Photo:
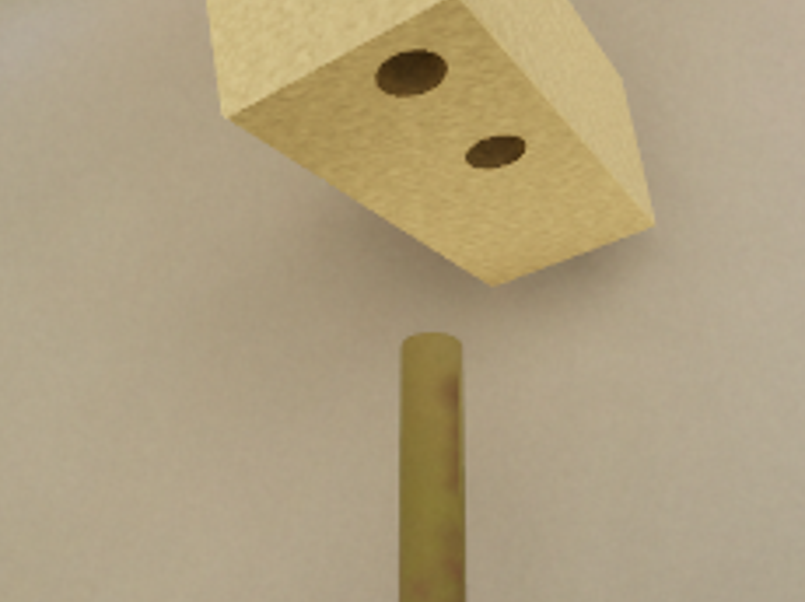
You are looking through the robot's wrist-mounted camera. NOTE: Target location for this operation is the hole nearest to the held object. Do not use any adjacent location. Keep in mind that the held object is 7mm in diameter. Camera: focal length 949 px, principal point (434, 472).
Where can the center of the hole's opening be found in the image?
(411, 74)
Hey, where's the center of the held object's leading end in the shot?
(431, 344)
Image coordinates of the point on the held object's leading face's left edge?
(400, 346)
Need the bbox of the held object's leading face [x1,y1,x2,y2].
[399, 330, 463, 357]
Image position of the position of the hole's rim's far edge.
(414, 96)
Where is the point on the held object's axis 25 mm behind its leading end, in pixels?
(432, 567)
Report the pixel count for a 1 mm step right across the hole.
9.0
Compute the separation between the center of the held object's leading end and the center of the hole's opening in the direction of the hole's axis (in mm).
30 mm
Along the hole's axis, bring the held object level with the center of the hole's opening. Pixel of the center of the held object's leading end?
(389, 107)
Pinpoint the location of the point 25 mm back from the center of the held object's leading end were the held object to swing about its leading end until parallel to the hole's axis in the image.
(471, 567)
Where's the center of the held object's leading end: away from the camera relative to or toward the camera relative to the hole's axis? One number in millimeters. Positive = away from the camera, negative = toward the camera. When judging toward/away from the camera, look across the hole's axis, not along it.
5
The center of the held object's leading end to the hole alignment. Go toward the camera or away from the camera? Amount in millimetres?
Toward, 5 mm
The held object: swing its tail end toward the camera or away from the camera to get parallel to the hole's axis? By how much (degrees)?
Away, 6°
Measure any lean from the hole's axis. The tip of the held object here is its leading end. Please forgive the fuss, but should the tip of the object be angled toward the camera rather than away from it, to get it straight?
Yes
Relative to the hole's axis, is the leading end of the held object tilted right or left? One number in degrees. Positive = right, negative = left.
9
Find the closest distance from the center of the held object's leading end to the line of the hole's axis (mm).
6 mm
